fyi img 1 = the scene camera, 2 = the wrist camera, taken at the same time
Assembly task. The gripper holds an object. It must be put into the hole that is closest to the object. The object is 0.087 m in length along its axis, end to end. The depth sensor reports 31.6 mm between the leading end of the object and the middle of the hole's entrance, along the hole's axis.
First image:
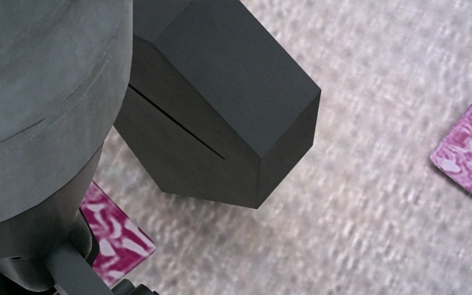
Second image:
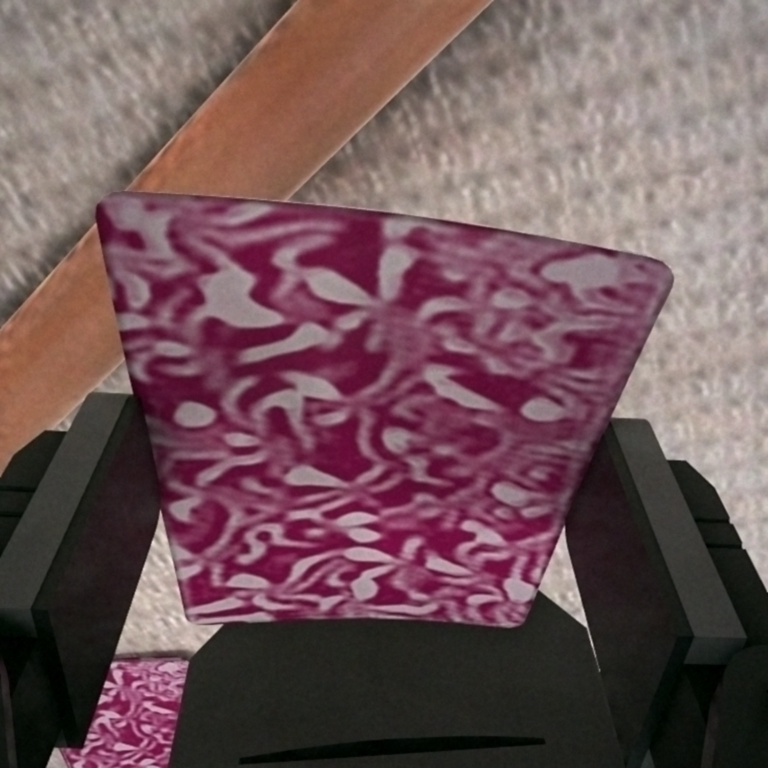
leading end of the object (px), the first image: (100,184)
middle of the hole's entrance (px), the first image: (155,106)
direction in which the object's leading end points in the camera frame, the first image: [0.70, -0.53, 0.48]
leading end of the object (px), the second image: (358,623)
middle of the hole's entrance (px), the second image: (391,746)
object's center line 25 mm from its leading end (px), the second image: (362,547)
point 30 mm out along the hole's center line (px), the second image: (377,642)
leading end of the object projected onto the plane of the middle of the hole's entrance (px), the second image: (374,732)
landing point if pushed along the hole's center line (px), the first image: (163,115)
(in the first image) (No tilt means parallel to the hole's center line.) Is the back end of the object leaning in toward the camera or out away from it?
toward
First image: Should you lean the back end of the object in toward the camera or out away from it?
away
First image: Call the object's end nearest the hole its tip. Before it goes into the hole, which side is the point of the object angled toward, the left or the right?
It's angled toward the right.
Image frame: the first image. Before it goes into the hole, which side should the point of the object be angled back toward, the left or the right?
It should be angled back toward the left.
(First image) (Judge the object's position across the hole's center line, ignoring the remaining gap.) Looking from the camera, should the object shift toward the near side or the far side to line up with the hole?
Near side
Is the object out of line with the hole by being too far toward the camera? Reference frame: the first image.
No
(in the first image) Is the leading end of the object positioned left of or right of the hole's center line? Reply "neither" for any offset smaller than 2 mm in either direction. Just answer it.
right
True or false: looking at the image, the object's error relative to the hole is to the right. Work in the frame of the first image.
True
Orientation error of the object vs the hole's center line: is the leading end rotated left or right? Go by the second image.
left
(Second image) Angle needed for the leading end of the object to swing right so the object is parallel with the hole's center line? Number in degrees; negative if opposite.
5.4
